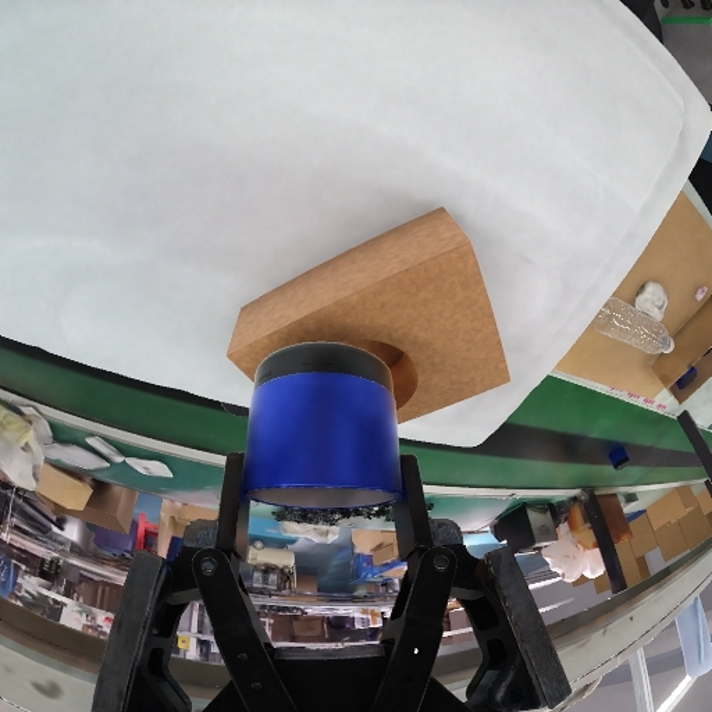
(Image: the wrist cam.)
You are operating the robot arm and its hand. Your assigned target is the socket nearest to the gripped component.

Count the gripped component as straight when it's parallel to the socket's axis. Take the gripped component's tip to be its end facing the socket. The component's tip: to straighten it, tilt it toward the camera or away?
Away, by 15°.
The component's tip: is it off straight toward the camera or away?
Toward, by 15°.
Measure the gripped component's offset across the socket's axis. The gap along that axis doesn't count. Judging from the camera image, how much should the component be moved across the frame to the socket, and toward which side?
15.7 mm toward the right
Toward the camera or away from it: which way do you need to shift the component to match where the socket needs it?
Away
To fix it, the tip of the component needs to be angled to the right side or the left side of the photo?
It needs to be angled to the left side.
